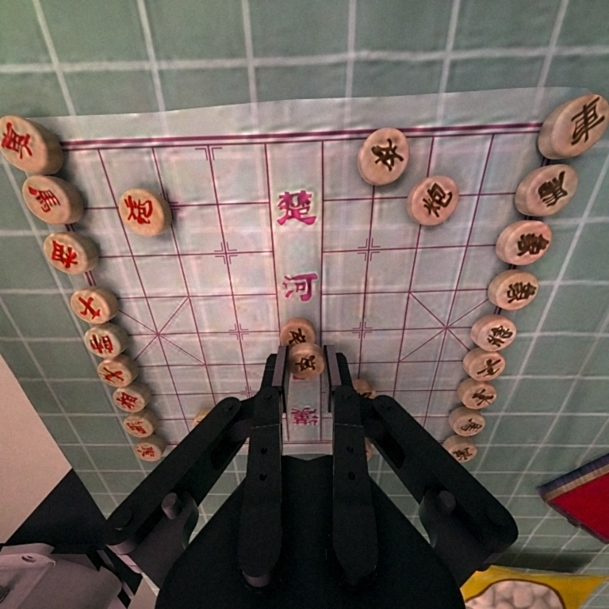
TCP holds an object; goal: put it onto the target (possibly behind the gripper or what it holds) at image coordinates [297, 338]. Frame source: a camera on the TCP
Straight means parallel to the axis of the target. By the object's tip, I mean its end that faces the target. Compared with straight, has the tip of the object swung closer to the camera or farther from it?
closer
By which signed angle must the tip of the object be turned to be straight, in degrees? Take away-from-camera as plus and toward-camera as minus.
+5°
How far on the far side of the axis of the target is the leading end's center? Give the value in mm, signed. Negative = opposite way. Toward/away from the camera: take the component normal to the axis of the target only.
11.4
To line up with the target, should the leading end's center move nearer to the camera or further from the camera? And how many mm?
Nearer, 11.4 mm
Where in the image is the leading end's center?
x=306, y=355
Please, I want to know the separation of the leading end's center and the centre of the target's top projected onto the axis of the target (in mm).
3.0 mm
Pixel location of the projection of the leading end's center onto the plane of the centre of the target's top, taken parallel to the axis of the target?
x=306, y=353
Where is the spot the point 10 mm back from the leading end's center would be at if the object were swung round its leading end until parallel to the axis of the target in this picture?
x=306, y=364
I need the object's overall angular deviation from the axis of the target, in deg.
5°
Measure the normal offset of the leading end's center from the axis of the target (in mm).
13.1 mm
